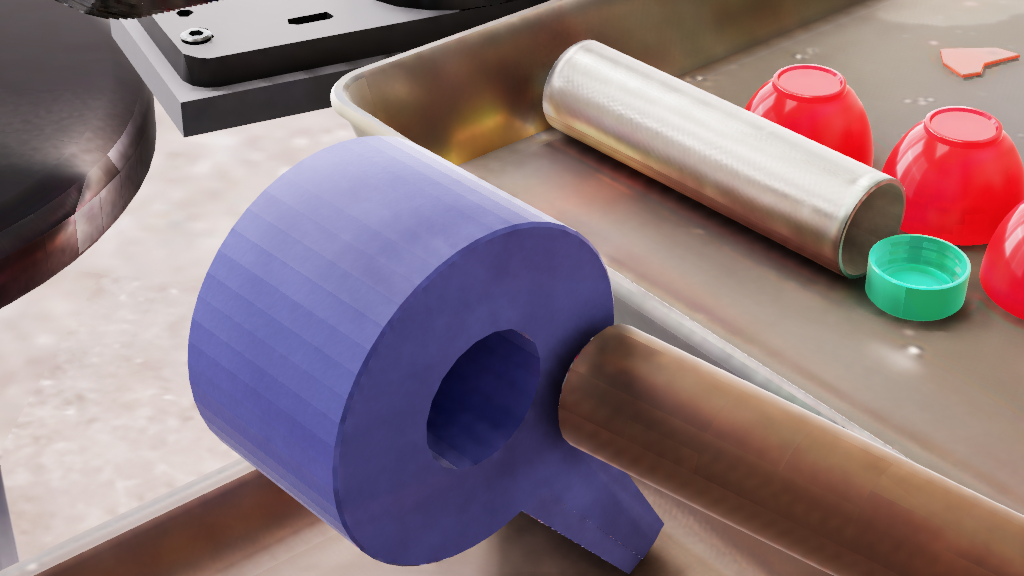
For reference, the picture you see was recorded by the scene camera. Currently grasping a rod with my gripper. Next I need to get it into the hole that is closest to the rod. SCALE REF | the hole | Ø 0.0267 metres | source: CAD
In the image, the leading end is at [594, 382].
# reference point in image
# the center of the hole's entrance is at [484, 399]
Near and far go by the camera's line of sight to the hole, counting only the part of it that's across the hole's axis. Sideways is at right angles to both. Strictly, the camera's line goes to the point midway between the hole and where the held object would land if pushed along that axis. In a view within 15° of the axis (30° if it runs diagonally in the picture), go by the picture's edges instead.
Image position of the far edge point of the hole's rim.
[522, 422]

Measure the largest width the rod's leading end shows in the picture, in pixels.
130

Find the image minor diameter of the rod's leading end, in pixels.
67

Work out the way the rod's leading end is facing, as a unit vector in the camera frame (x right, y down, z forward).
[-0.75, -0.35, 0.57]

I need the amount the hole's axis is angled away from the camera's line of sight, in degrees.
55

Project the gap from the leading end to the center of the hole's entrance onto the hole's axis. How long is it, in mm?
3.2 mm

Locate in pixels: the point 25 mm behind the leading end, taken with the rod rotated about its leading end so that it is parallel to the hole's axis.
[699, 446]

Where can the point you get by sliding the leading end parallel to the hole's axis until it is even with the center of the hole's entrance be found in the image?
[581, 374]

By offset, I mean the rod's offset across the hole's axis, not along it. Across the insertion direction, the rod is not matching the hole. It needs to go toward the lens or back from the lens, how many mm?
Toward the lens, 21.7 mm.

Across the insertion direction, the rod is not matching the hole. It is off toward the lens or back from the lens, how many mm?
Back from the lens, 21.7 mm.

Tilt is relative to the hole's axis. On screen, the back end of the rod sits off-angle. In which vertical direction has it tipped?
Up

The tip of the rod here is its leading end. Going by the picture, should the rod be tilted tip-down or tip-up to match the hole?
tip-up

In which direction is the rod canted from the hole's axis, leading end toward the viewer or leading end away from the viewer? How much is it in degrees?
1 degree toward
